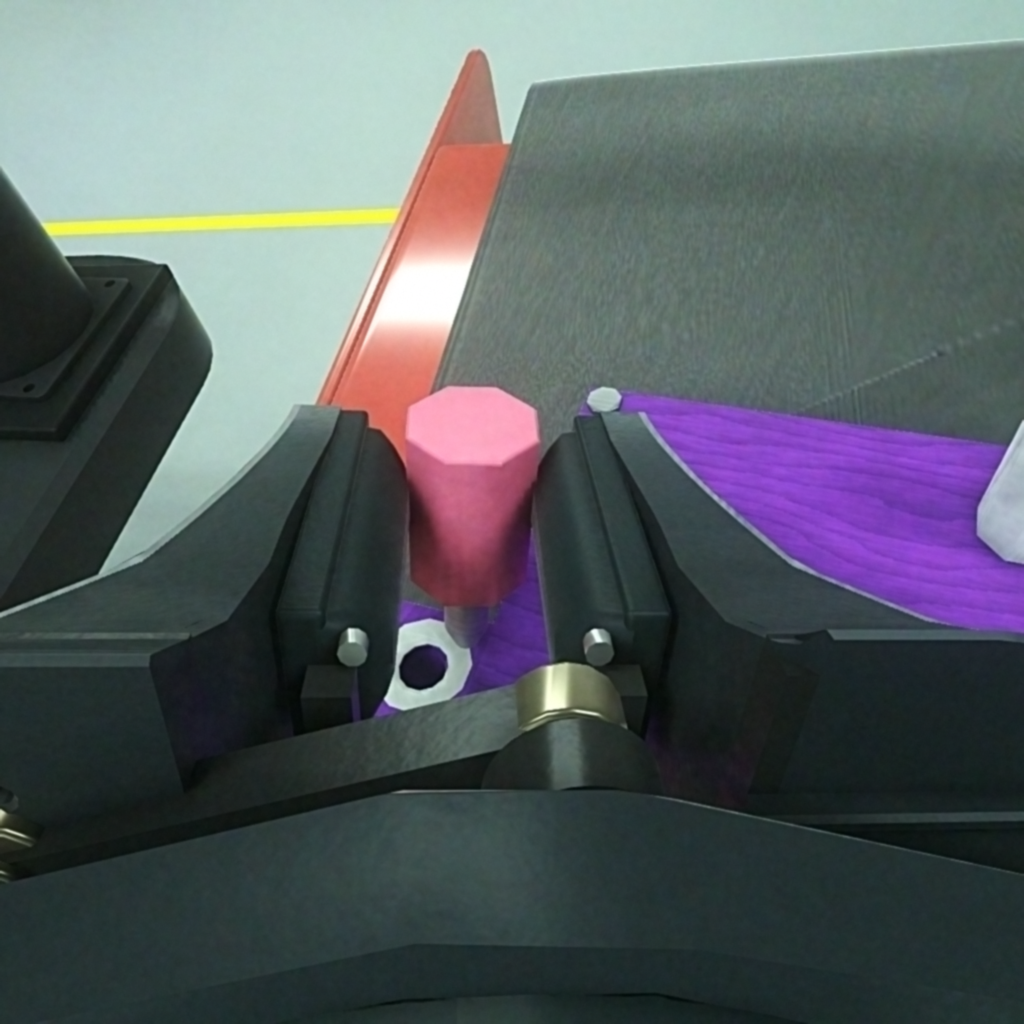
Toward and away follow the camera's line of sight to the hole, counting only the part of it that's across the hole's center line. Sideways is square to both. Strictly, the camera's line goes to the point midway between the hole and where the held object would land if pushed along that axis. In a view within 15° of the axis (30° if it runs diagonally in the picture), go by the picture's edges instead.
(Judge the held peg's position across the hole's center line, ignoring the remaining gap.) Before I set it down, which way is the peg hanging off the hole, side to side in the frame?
Right
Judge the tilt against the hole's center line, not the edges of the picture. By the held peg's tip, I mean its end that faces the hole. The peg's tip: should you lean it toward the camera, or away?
away
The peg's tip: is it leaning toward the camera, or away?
toward
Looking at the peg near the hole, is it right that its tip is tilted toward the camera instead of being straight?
Yes
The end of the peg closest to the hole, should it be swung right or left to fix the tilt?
It should be swung right.
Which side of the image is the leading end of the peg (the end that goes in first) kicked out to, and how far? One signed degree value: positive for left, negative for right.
16°
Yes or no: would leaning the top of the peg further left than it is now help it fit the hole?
yes
